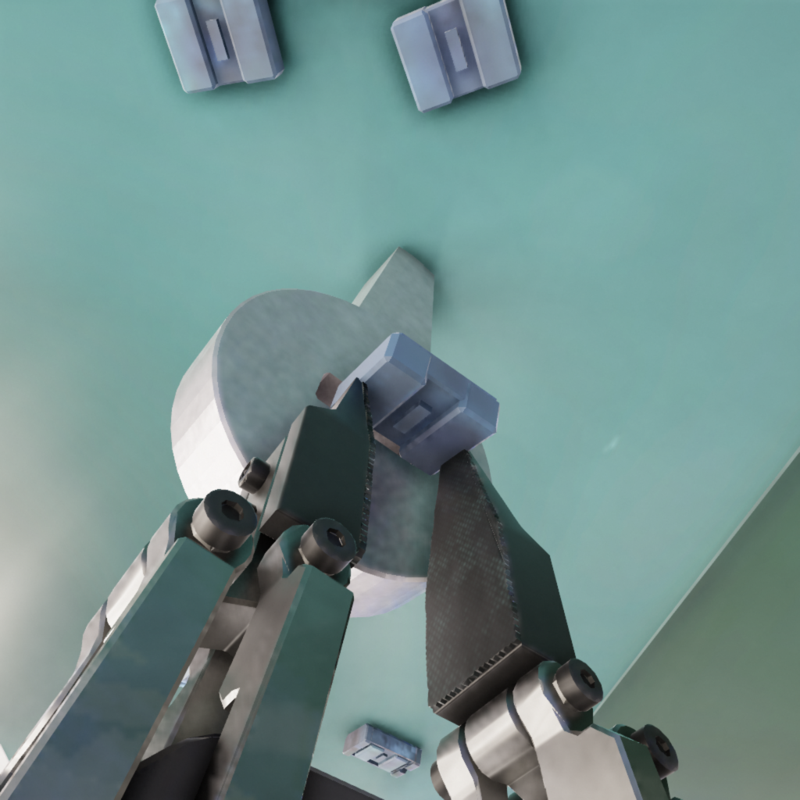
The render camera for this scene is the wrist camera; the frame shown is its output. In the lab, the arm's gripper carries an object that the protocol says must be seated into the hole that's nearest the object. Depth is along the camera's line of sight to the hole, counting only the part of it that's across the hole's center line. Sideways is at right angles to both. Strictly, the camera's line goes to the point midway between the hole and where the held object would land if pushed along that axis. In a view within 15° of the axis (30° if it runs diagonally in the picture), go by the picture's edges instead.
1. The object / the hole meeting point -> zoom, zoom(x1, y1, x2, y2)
zoom(250, 280, 500, 530)
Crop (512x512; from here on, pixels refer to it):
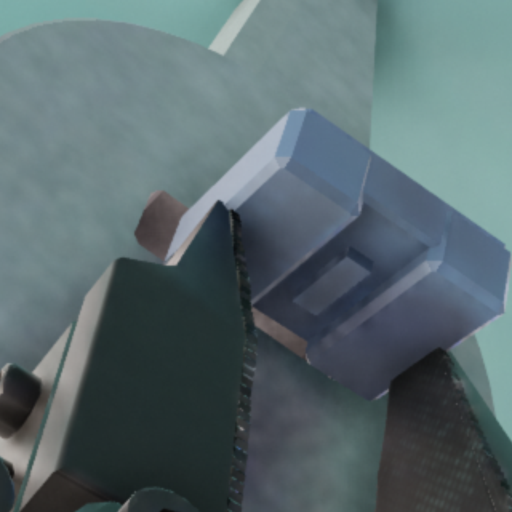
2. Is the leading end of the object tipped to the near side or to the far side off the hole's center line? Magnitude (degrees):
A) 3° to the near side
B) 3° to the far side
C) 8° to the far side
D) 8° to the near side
C
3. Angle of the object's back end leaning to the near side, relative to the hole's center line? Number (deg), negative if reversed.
8
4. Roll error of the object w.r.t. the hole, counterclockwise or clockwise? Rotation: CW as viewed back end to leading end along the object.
counterclockwise
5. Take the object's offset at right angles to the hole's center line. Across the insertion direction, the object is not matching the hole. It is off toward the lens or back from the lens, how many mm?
Toward the lens, 3.4 mm.
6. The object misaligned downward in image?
Yes
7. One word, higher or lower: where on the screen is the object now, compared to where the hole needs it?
lower
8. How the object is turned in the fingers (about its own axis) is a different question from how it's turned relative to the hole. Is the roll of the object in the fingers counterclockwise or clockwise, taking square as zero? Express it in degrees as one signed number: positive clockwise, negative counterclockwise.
-1
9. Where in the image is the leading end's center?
(276, 311)
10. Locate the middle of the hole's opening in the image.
(248, 285)
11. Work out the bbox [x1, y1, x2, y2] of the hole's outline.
[131, 184, 352, 385]
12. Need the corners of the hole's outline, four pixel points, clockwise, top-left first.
(154, 184), (352, 326), (341, 385), (131, 239)
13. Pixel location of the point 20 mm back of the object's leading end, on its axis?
(383, 224)
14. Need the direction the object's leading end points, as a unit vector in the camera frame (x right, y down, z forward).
[-0.57, 0.48, 0.67]
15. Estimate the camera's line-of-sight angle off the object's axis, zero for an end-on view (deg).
45°
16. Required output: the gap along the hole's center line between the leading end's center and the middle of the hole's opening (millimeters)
3.0 mm
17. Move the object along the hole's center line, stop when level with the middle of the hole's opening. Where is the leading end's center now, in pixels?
(260, 324)
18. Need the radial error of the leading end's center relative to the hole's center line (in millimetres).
5.5 mm
